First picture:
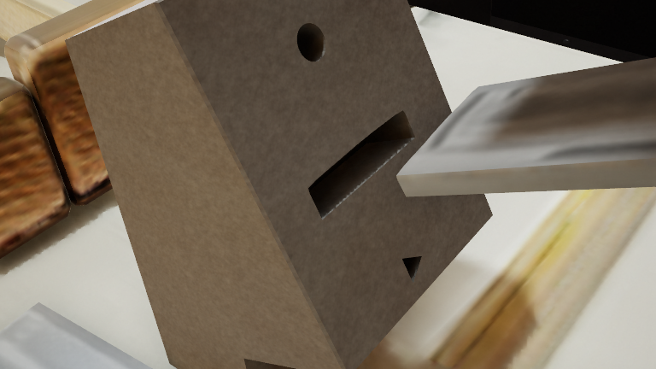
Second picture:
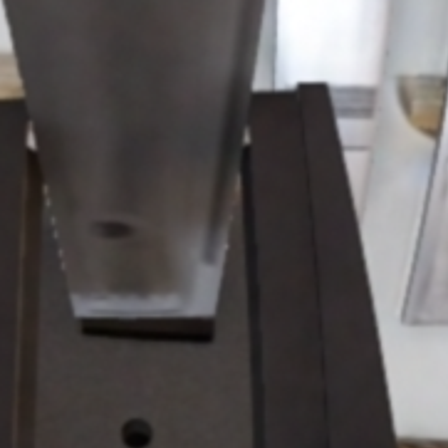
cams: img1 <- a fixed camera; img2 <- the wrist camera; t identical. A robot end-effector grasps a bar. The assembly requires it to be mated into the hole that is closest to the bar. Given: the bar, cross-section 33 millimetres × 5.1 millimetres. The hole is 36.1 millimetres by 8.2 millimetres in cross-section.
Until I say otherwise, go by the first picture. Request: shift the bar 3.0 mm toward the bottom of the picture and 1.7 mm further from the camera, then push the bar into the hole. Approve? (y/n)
No. Roll the bar 5° clockwise, as seen from its back end. Then make that move, and slide it straight in.
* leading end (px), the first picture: x=443, y=137
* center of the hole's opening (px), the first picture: x=364, y=160
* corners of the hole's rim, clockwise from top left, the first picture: x=306, y=186, x=402, y=107, x=415, y=137, x=322, y=219
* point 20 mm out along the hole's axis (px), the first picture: x=435, y=153
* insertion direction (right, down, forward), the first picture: [-0.68, 0.05, 0.73]
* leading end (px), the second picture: x=144, y=306
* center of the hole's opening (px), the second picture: x=145, y=325
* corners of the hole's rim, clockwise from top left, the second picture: x=77, y=306, x=215, y=315, x=213, y=345, x=74, y=336
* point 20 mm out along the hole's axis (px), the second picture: x=144, y=298
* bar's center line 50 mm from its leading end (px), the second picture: x=142, y=212
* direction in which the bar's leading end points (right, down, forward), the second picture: [0.09, 0.42, 0.90]
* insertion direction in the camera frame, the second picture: [0.10, 0.42, 0.90]
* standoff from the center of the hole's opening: 24.1 mm
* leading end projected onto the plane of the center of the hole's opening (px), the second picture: x=145, y=338
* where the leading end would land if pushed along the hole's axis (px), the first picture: x=357, y=147
